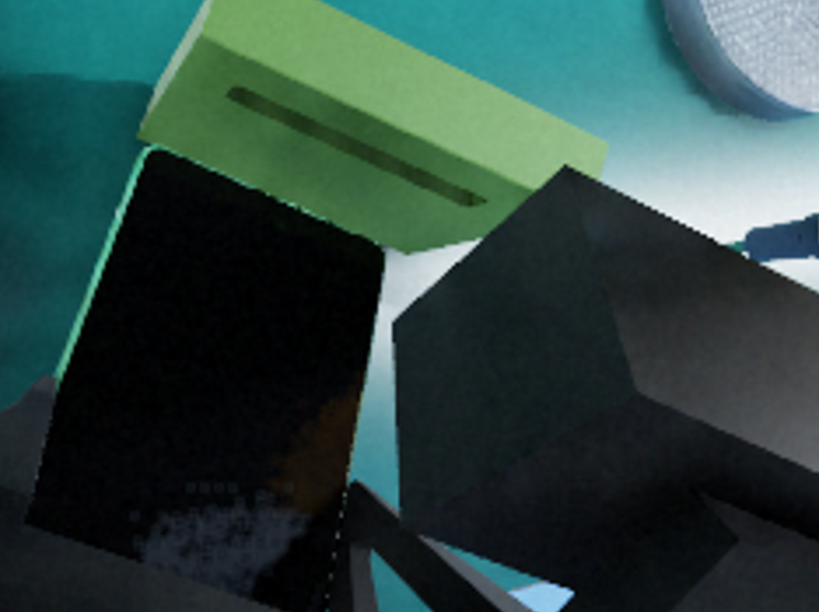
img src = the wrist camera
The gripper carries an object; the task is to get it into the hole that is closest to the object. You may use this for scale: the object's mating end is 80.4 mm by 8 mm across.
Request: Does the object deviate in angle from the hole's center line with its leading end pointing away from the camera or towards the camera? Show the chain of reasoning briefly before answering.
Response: If it were straight, the object would be seen about 73° from end-on
It's seen about 58° from end-on
Its rear end leans 73 - 58 = 15° towards the camera, so its leading end points away from the camera
Answer: Away

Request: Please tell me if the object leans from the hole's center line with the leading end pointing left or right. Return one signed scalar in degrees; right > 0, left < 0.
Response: -4

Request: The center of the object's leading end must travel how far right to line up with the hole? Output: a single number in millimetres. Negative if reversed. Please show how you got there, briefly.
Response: Leading end at (267, 198), hole at (358, 149)
Gap along the axis ≈ 21.4 mm
Pushed straight in, it lands at (290, 134)
Its miss has a component of 69.4 px left
Scale that way ≈ 3.39 px/mm
Offset = 69.4 / 3.39 = 20.5 mm
Answer: +20.5
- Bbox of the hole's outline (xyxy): [223, 83, 491, 208]
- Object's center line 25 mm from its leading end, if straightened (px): (240, 276)
